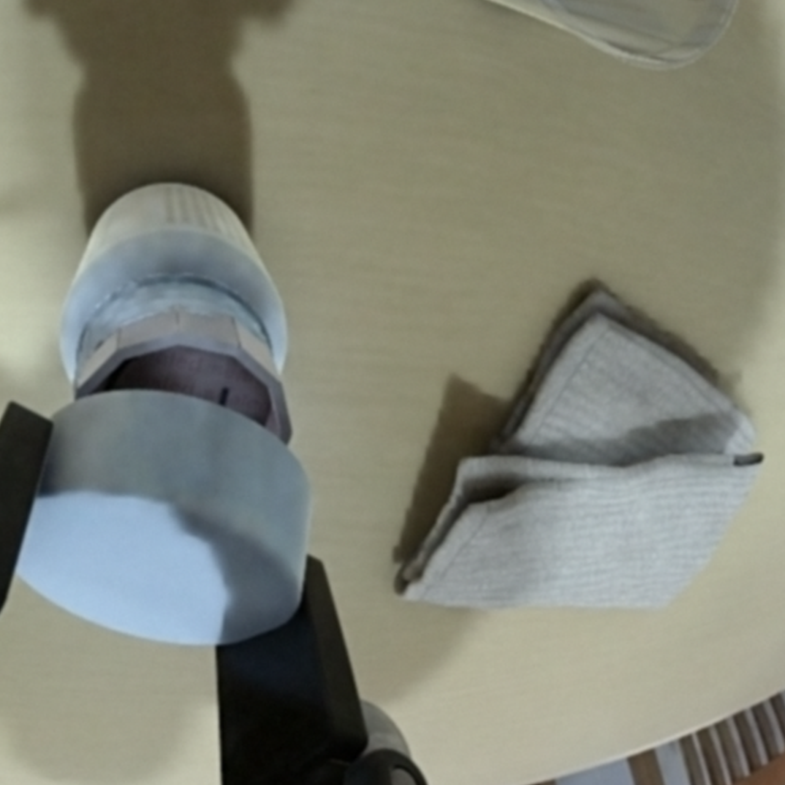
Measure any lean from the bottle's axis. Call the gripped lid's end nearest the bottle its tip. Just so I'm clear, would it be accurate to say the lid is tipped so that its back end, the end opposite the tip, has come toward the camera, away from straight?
No

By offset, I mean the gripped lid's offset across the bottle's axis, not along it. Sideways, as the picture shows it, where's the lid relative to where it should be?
Too far left

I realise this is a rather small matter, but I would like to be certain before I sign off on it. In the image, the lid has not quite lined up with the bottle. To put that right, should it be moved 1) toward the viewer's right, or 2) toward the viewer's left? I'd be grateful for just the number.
1

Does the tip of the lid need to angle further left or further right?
Further left

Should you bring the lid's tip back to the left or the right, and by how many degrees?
The left, 12.8°

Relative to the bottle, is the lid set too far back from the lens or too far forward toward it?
Too far back from the lens, 2.2 mm.

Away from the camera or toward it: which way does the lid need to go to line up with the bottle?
toward
